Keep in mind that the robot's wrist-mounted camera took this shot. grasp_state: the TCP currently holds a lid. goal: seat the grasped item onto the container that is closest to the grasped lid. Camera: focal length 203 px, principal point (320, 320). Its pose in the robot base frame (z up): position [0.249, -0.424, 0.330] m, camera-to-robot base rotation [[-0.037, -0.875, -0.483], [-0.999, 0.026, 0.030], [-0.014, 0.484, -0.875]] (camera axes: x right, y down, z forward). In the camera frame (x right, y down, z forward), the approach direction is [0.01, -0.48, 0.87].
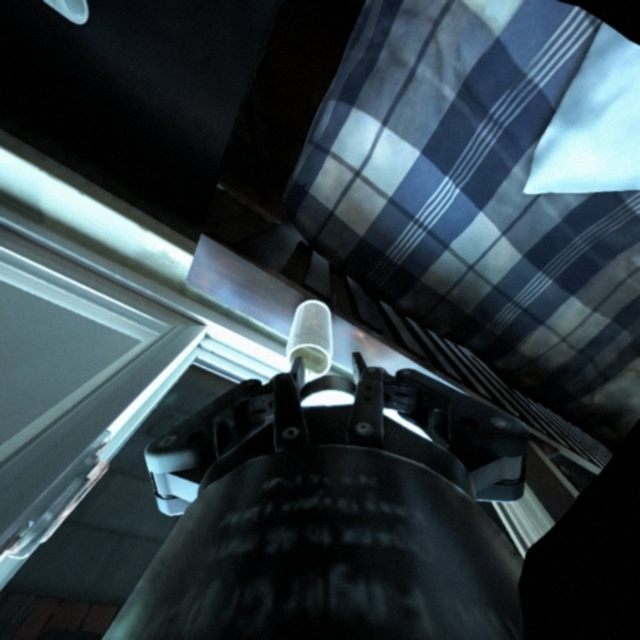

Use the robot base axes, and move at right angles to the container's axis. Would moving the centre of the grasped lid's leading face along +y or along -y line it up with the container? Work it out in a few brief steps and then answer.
Move right ≈ -17.3 mm, along [-0.06, -1.00, 0.00]
Move to the far side ≈ -2.7 mm, along [-1.00, 0.06, 0.00]
y: -17.3 × -1.0 + -2.7 × 0.06 = 17.1 mm
So: +y

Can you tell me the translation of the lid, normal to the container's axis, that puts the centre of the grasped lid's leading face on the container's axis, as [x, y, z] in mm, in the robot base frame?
[3.7, 17.1, 0.0]

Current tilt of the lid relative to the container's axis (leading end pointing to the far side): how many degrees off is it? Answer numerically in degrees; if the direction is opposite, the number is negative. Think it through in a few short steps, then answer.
If it were straight, the lid would be seen about 50° from end-on
It's seen about 47° from end-on
Its tail end leans 50 - 47 = 3° to the near side, so its leading end points to the far side
So: +3

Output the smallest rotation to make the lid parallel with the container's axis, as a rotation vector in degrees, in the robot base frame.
[0, -3, 0]

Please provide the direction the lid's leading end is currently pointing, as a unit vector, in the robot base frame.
[-0.05, 0.00, -1.00]

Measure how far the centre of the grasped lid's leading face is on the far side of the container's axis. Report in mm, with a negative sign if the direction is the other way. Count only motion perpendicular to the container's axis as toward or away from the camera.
+2.7

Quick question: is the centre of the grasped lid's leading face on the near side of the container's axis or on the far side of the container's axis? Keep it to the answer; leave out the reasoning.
Far side

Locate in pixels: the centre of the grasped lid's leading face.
(330, 398)

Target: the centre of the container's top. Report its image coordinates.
(308, 362)

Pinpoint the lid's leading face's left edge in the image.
(298, 398)

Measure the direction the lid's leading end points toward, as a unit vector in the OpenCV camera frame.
[0.01, -0.44, 0.90]

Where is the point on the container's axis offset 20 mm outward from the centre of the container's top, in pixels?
(306, 379)

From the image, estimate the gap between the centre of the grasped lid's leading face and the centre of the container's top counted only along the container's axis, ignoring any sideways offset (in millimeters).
34.9

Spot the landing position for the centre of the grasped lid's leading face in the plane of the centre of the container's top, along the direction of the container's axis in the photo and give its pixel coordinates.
(328, 365)
